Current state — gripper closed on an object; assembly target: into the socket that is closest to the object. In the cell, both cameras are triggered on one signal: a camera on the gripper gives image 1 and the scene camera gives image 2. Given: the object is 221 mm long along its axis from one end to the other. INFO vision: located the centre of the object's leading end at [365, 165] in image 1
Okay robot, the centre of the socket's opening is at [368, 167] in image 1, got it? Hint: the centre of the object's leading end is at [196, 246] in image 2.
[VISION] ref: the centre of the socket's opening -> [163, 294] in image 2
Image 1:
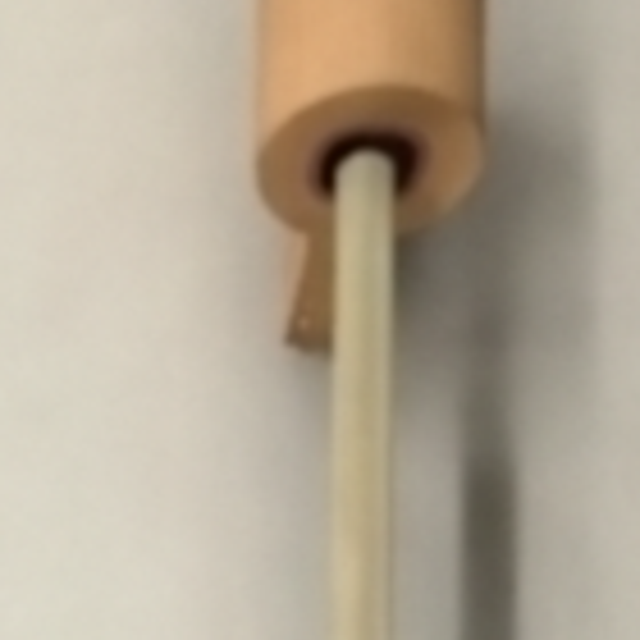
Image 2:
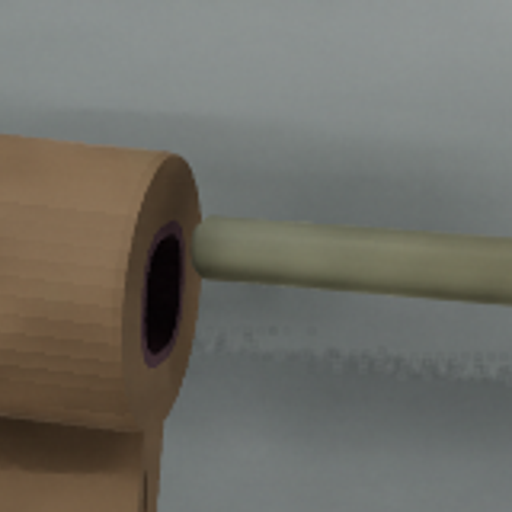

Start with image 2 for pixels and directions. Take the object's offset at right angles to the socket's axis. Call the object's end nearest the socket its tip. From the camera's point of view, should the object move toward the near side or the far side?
Toward the far side.
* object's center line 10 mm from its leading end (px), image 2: [357, 259]
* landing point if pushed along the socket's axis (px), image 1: [366, 135]
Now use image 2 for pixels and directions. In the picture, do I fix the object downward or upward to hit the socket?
Fix it downward in the picture.
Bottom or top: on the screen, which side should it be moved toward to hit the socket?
bottom
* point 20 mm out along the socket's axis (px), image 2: [484, 330]
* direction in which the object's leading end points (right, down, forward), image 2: [-0.97, -0.10, 0.21]
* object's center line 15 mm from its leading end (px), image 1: [364, 369]
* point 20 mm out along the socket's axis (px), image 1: [364, 438]
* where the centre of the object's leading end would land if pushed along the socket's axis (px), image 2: [161, 242]
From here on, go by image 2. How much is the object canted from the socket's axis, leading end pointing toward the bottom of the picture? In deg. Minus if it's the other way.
+2
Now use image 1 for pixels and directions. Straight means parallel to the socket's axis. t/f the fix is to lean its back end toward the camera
false
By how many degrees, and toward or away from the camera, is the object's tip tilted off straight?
2 degrees, away from the camera.
